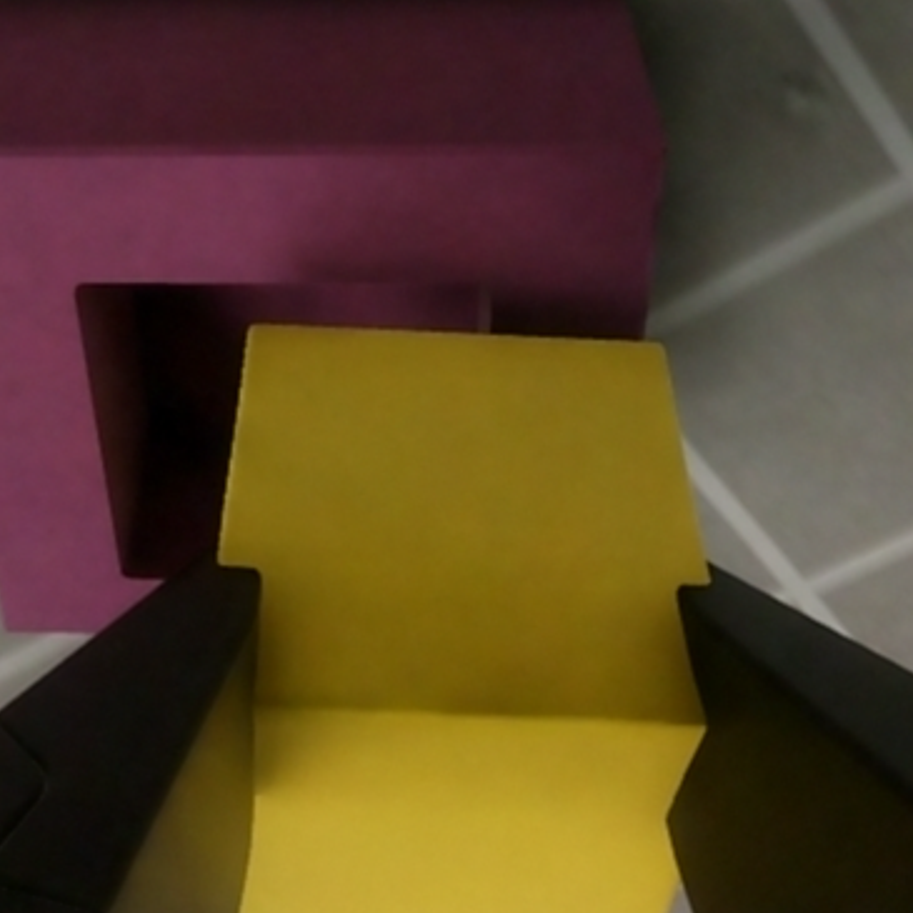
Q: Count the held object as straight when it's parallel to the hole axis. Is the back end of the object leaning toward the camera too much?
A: No
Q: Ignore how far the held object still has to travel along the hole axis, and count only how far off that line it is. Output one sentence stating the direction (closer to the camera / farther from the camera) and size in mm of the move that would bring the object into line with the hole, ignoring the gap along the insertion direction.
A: Move it 1 mm farther from the camera.
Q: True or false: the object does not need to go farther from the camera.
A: False
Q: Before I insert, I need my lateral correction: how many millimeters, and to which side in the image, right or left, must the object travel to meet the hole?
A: 14 mm, left
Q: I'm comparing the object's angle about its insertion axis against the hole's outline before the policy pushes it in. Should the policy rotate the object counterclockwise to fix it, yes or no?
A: Yes.
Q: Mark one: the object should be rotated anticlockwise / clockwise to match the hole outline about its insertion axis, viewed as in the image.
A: anticlockwise
